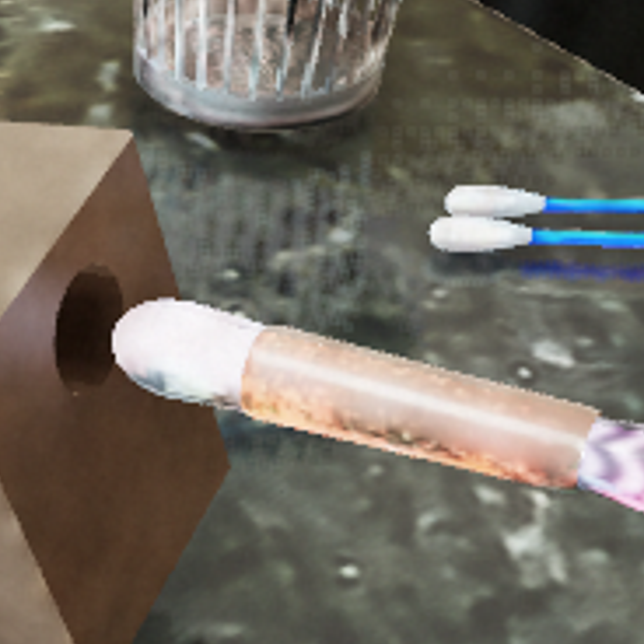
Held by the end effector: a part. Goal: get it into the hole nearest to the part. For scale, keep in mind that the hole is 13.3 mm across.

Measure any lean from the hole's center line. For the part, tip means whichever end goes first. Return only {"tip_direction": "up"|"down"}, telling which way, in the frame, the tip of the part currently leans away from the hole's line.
{"tip_direction": "up"}
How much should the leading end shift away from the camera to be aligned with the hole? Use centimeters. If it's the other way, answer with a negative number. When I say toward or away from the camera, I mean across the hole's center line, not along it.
0.0
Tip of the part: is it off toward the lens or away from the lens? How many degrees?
Toward the lens, 4.3°
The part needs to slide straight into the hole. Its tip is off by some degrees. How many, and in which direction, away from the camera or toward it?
4.3 degrees, toward the camera.
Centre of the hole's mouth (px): [90, 330]
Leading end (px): [116, 333]
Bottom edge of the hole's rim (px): [80, 396]
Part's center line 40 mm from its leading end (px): [512, 433]
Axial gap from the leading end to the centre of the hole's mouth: 0.3 cm
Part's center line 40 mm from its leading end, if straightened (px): [514, 393]
